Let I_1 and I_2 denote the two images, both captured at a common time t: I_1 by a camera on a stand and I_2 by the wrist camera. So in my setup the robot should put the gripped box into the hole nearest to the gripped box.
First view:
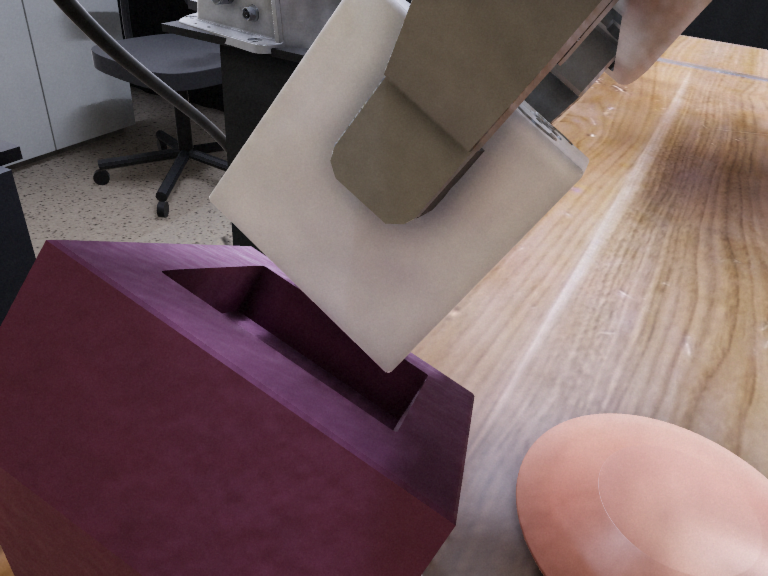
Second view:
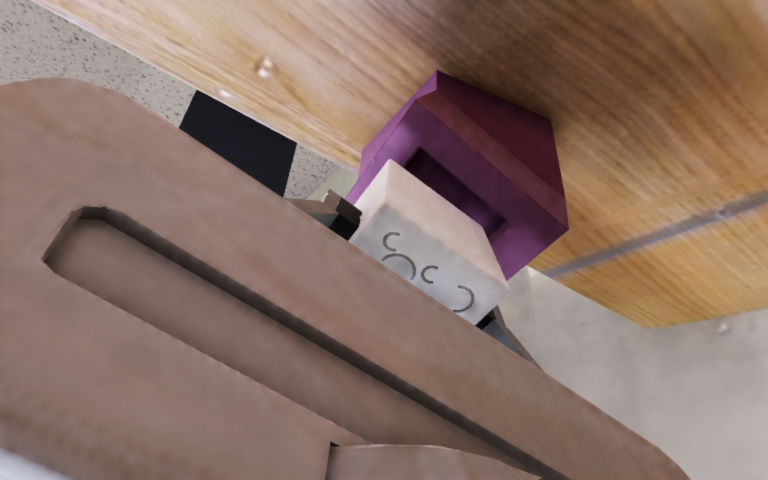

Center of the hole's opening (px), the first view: (316, 331)
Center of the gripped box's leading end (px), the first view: (344, 261)
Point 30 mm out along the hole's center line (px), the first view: (383, 222)
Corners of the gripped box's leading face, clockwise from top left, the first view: (205, 198), (314, 180), (447, 308), (387, 376)
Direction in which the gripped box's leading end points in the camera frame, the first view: [-0.61, 0.69, 0.39]
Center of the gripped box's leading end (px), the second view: (401, 236)
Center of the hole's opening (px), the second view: (427, 226)
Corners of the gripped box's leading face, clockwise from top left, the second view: (389, 157), (483, 226), (411, 303), (322, 245)
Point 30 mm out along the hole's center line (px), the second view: (410, 253)
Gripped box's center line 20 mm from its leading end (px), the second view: (401, 256)
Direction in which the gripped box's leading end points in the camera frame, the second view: [0.04, -0.43, 0.90]
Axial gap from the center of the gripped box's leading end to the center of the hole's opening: 16.5 mm
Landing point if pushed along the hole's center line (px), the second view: (411, 222)
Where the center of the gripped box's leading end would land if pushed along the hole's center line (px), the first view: (309, 317)

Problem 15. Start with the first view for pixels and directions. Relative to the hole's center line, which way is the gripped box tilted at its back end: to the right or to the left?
Right

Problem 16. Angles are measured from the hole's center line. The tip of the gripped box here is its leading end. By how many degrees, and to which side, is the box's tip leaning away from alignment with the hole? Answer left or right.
8 degrees, left

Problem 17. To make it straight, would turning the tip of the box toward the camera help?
Yes

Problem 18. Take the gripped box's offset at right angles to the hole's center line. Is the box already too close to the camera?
No

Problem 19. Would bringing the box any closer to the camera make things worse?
No

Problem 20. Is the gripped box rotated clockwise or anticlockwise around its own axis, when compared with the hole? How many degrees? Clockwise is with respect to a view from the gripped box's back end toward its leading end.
1° clockwise

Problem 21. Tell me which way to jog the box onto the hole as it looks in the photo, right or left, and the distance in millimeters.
Right, 3.0 millimeters
